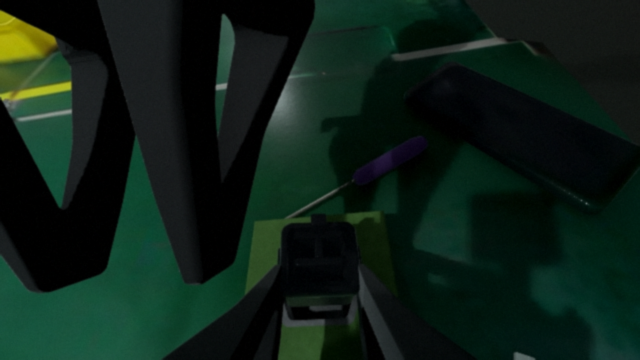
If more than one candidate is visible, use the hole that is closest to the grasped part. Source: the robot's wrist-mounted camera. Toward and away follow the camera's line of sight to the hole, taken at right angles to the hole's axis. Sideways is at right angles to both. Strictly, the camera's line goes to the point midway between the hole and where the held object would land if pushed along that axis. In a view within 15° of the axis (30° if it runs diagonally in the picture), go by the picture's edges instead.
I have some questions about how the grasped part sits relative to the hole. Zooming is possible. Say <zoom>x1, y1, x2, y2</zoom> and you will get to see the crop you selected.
<zoom>240, 200, 400, 360</zoom>
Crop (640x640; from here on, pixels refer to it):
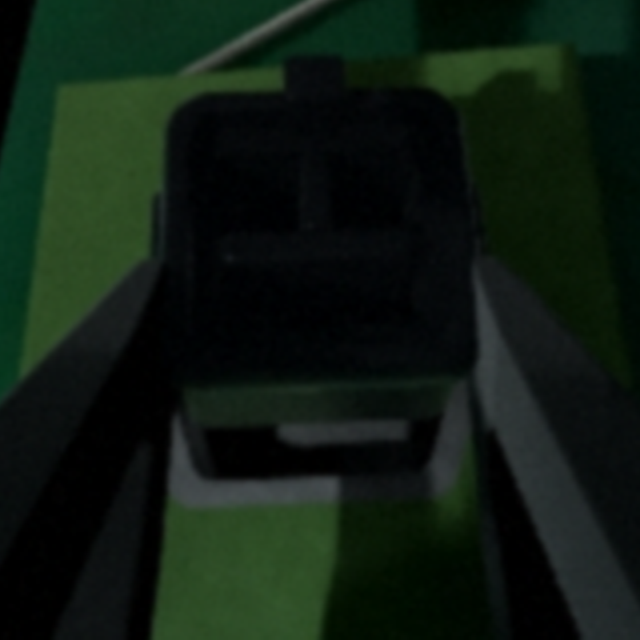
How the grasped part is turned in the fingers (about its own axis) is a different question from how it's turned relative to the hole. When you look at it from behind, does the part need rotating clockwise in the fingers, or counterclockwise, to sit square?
clockwise
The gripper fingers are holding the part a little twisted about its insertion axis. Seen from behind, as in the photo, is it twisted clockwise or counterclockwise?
Counterclockwise
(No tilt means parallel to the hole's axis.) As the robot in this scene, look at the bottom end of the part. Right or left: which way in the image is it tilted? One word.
left
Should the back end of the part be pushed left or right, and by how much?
Left, 9°
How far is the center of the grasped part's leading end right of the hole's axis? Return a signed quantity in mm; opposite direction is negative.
3.1
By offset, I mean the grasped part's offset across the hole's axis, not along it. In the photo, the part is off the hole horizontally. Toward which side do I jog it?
The left side
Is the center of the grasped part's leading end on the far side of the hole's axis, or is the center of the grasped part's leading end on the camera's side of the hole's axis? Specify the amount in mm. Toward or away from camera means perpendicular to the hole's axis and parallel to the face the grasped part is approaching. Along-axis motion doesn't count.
Camera's side, 2.0 mm
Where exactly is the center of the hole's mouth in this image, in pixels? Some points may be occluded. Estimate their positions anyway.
(310,354)
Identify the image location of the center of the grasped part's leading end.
(313,301)
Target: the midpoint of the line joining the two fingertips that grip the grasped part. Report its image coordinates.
(320,310)
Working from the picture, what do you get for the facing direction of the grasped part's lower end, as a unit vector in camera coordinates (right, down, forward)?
[-0.03, 0.60, 0.80]
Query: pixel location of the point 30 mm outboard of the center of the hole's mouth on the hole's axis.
(268,275)
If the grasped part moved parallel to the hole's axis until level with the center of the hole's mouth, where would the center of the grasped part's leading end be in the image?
(338,356)
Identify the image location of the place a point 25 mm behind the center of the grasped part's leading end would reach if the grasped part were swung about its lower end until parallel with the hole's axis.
(275,217)
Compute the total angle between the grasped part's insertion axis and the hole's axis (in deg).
10°
